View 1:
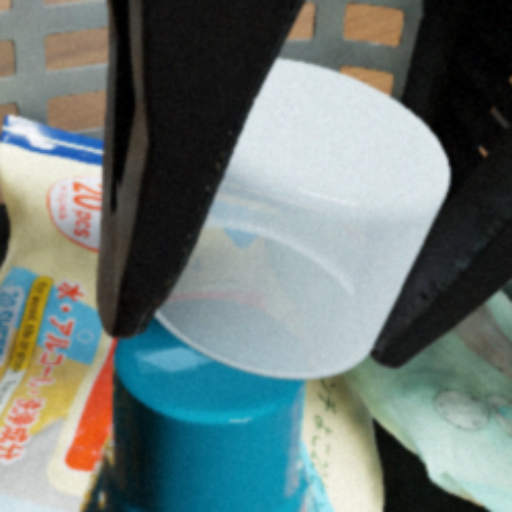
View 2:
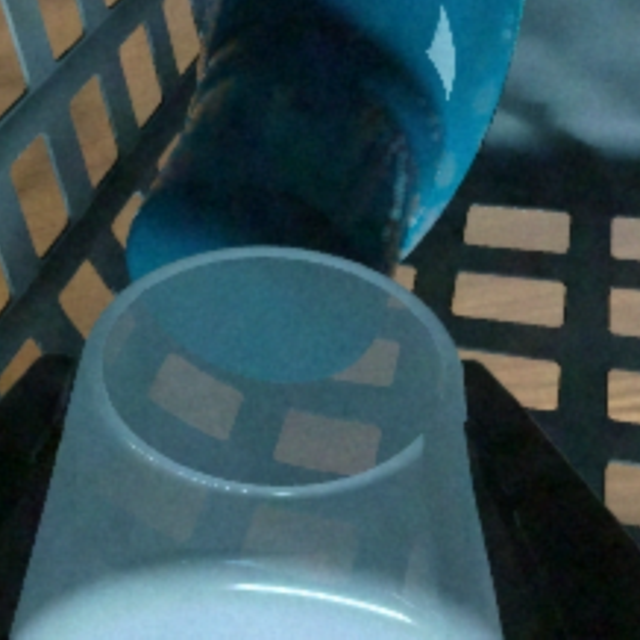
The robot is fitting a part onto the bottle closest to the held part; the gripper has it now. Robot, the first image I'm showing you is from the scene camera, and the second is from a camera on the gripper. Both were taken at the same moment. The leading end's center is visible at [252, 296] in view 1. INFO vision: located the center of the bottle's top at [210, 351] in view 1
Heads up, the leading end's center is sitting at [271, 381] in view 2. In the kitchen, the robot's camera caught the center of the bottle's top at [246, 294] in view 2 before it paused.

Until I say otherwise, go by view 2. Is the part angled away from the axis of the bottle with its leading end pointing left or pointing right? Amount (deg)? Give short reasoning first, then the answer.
Leading end at [271, 381]
20 mm back along its center line: [259, 611]
If it were straight, that would be at [191, 596]
The difference has a component of 68.6 px right
At about 14.27 px/mm, that's 68.6 / 14.27 = 4.8 mm
Its back end leans asin(4.8 / 20) = 14° that way, so its leading end points left
Answer: left, 14°

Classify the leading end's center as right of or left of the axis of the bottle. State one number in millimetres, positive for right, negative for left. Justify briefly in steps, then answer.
Leading end at [271, 381], bottle at [246, 294]
Gap along the axis ≈ 9.2 mm
Pushed straight on, it lands at [298, 307]
Its miss has a component of 53.7 px right
Scale that way ≈ 10.62 px/mm
Offset = 53.7 / 10.62 = 5.1 mm
Answer: +5.1
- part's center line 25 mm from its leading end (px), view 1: [315, 136]
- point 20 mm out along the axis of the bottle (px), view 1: [216, 230]
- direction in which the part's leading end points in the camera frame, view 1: [-0.22, 0.80, 0.55]
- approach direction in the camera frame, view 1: [0.03, 0.82, 0.57]
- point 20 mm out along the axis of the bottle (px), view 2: [170, 469]
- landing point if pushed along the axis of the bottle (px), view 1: [249, 350]

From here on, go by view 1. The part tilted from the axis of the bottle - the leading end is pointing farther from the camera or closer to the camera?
closer

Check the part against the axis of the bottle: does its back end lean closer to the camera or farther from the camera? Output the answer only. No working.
farther

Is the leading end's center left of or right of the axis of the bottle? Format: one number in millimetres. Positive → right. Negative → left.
+5.1

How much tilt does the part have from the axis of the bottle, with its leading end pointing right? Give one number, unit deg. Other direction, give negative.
-14

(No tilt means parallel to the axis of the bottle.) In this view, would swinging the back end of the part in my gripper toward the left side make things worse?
No
